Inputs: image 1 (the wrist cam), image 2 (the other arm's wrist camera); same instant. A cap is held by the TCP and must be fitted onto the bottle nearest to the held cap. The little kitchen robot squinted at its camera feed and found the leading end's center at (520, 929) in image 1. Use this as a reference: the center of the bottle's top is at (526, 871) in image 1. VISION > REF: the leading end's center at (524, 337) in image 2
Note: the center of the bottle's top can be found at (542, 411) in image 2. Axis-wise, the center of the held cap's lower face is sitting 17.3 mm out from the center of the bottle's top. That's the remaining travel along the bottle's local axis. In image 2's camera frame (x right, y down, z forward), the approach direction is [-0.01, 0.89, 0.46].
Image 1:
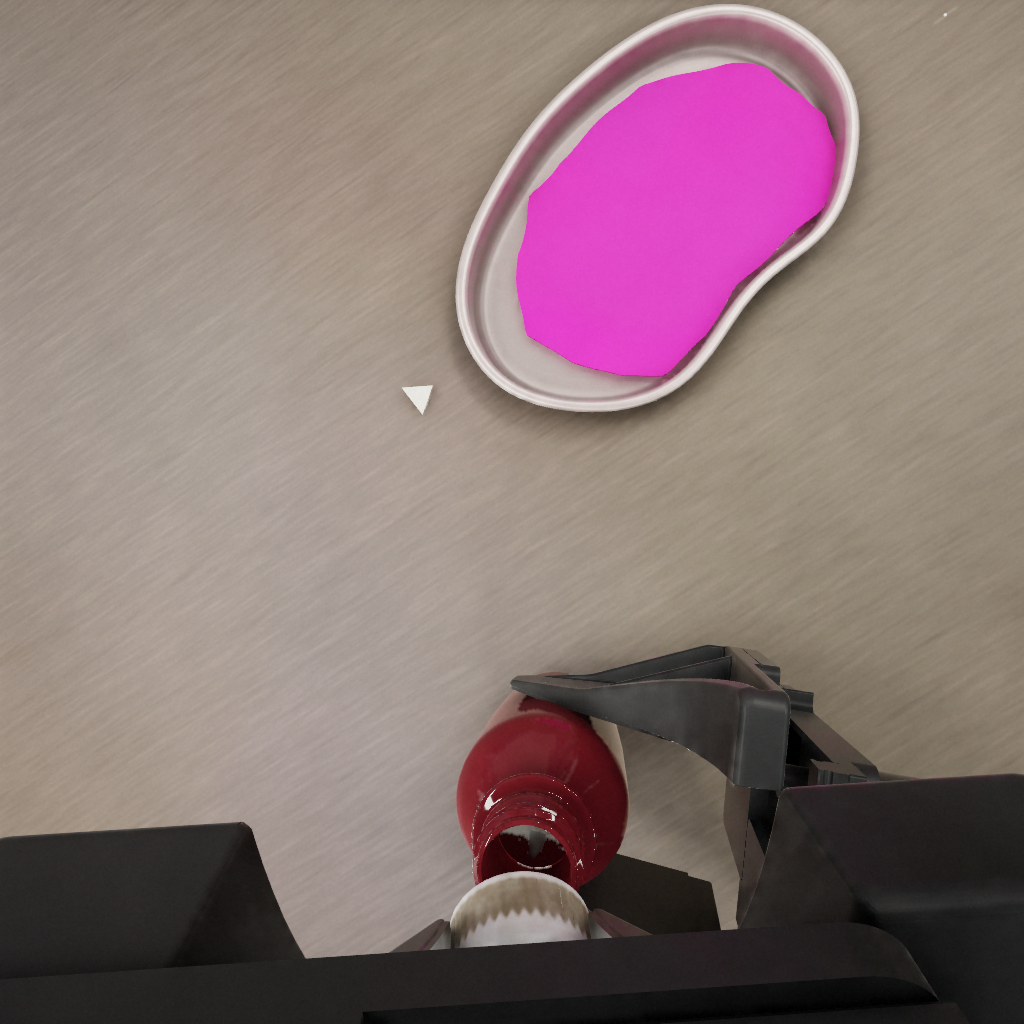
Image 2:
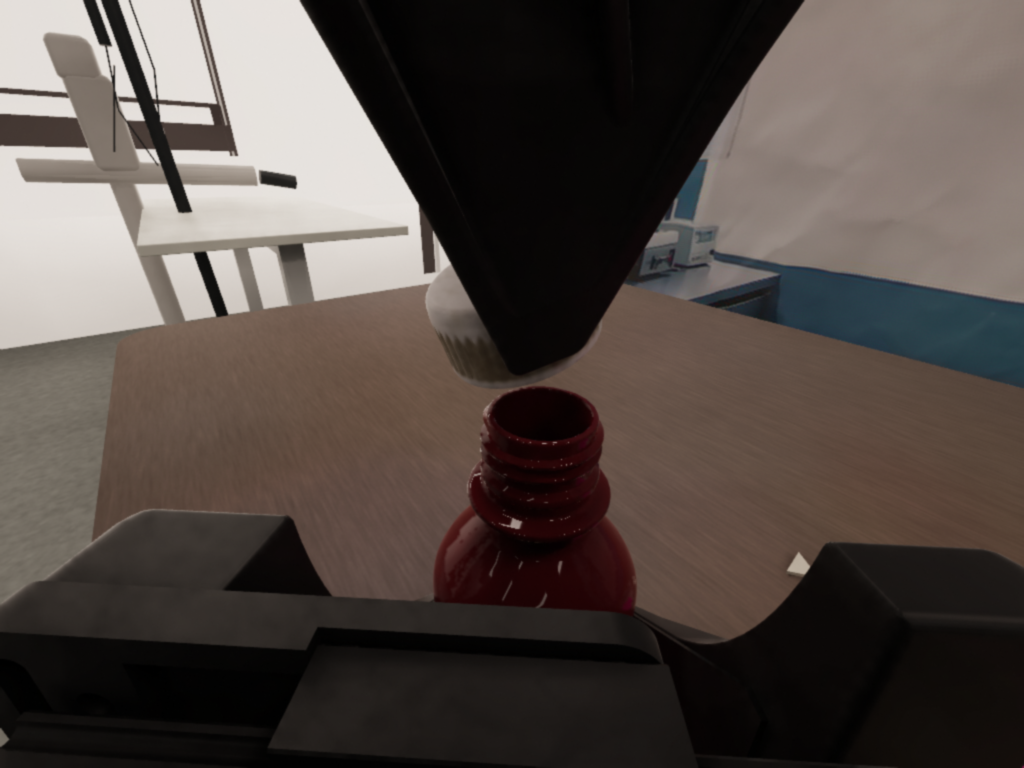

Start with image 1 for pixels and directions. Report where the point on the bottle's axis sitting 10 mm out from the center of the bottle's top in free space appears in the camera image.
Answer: (521, 891)
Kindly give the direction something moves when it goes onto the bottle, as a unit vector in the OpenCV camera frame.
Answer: [0.12, 0.08, 0.99]
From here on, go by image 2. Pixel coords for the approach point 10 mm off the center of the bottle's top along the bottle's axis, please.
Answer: (545, 369)
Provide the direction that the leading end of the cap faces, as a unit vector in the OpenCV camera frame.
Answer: [0.30, 0.74, 0.60]
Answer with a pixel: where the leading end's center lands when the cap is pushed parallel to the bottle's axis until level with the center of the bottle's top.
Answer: (522, 413)
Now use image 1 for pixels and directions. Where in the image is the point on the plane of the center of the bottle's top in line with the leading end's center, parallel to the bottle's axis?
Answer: (527, 891)
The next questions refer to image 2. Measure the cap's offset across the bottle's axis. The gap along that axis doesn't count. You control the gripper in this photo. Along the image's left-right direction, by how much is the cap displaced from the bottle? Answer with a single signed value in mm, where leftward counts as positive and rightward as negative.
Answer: +4.4 mm
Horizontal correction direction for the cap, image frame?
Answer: right
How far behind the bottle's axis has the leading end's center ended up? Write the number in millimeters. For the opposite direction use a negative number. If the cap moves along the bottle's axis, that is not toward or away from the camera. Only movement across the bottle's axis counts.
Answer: -1.0
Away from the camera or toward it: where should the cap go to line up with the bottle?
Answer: Away from it
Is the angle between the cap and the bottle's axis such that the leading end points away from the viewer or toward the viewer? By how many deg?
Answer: Away, 13°
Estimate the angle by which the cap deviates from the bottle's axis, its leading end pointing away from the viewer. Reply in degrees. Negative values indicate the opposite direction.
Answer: 13
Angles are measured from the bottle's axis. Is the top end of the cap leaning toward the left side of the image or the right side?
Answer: Left side
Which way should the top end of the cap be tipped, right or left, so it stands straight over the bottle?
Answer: It should be tipped right.
